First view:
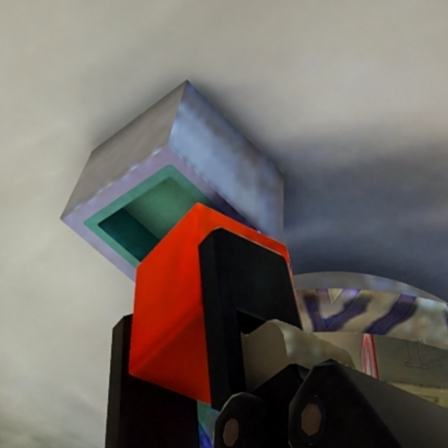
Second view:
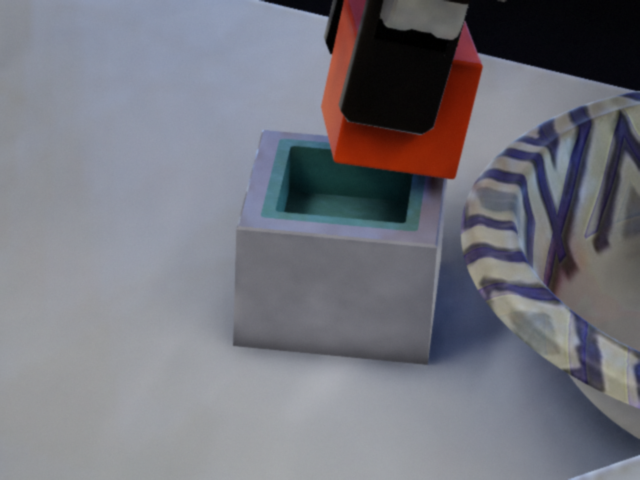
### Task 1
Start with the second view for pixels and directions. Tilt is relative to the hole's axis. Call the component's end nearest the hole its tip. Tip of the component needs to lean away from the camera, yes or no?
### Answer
Yes
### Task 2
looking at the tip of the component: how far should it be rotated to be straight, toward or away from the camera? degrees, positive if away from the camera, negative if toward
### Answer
+5°
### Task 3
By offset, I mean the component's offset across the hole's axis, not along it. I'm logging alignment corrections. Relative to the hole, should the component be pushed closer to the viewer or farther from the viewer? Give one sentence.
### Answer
It should be pushed closer to the viewer.
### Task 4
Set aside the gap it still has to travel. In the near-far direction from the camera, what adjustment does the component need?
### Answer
Move it nearer the camera.
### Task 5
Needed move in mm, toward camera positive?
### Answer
8.9 mm
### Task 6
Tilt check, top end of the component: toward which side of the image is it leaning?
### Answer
Right
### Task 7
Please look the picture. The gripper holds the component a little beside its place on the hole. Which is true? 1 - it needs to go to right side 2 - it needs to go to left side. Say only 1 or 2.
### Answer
2
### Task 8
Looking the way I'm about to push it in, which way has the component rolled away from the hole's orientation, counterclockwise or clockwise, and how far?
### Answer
Counterclockwise, 12°.
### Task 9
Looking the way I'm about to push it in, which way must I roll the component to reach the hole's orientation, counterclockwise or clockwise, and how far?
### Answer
Clockwise, 12°.
